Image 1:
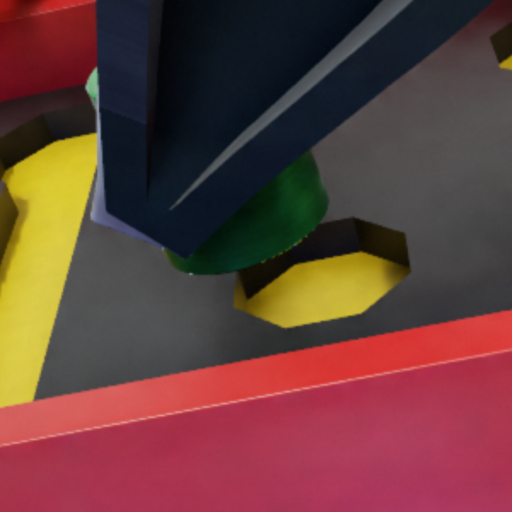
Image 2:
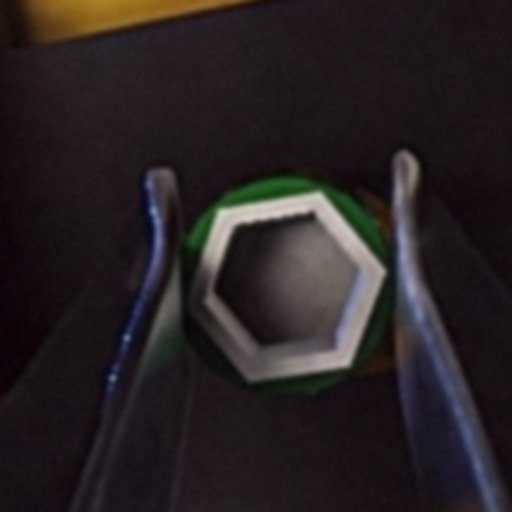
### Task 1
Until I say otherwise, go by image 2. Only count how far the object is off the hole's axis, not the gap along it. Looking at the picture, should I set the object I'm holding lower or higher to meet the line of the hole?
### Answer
lower
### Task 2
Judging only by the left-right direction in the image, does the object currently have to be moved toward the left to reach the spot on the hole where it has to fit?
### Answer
No
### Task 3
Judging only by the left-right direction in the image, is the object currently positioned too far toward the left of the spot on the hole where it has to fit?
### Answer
Yes
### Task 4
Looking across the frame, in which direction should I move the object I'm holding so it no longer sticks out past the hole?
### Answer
To the right.
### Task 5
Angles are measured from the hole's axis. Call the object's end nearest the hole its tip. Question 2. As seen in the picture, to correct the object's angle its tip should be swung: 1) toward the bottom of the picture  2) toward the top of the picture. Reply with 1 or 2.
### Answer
2
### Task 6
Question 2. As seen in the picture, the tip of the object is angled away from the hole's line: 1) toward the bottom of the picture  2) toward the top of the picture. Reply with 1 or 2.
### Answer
1
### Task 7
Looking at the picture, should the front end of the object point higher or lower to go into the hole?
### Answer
higher
